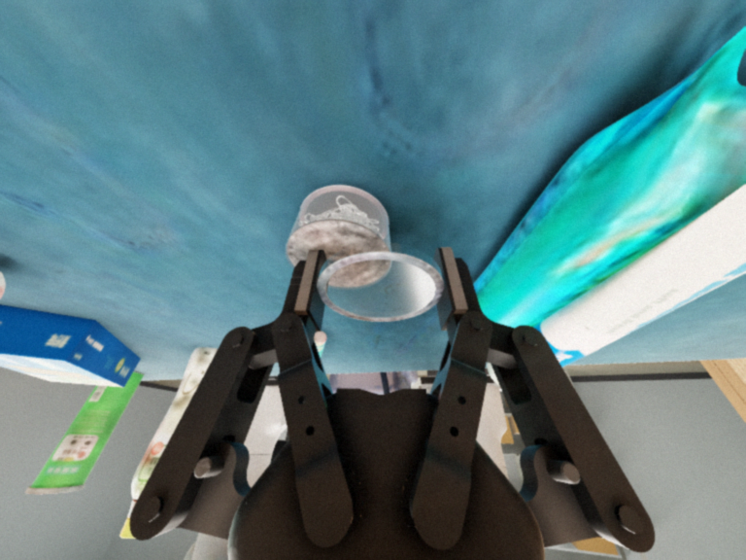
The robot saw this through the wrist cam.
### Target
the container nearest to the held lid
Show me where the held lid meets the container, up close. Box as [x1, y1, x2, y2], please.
[220, 120, 530, 430]
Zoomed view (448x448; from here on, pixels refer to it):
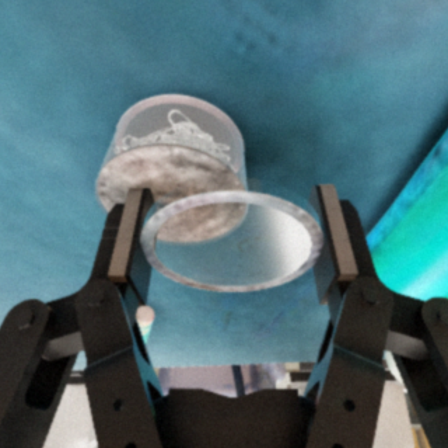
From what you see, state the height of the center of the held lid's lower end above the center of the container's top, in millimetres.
18 mm
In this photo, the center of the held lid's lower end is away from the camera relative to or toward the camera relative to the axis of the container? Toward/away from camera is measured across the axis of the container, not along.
toward
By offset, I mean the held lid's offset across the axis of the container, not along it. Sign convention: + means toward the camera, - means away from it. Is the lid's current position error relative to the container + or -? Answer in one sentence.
The error is +.
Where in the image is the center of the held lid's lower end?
(231, 238)
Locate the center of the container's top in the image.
(173, 202)
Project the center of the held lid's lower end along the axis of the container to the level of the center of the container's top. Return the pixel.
(231, 198)
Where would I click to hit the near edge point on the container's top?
(171, 143)
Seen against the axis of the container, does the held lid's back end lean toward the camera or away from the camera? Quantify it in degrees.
toward, 1°
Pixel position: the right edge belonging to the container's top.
(248, 208)
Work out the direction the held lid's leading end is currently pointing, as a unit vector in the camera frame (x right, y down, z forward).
[0.02, -0.82, 0.58]
